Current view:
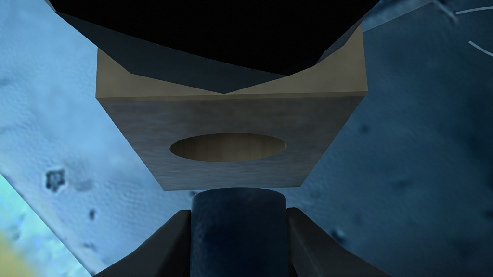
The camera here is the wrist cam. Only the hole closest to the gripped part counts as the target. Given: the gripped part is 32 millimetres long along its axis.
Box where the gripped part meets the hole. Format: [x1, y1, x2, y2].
[90, 27, 340, 277]
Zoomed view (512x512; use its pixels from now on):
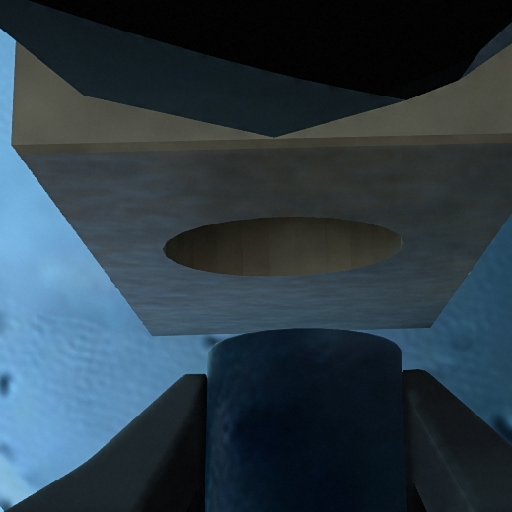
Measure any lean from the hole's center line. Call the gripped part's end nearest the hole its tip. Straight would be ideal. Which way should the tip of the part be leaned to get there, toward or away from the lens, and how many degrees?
Toward the lens, 4°
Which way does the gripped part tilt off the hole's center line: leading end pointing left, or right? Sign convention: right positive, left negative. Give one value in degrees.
1
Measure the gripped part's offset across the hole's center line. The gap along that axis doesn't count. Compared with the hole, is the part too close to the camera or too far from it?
Too far
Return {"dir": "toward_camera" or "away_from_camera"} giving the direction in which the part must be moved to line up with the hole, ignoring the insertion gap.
{"dir": "toward_camera"}
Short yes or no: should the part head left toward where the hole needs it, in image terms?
Yes
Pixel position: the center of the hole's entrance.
[283, 249]
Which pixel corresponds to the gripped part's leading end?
[304, 350]
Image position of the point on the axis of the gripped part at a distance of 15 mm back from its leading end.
[305, 472]
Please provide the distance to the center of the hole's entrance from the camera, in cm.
12.9 cm
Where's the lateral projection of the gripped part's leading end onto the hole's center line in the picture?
[286, 340]
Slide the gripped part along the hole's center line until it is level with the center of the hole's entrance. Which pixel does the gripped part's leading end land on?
[302, 264]
